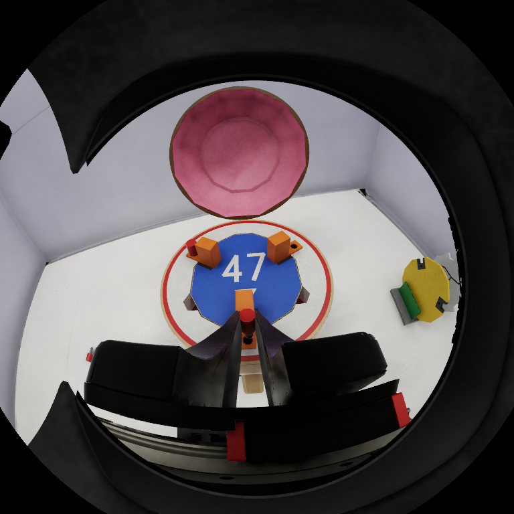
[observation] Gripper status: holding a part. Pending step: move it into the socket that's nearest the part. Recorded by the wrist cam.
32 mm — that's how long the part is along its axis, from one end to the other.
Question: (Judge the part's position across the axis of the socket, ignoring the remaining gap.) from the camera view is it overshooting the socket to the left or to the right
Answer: to the right
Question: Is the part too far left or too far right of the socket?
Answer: right
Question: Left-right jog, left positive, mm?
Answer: 2 mm
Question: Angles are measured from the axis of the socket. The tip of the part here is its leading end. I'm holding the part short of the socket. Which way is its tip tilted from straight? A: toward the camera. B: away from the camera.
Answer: A
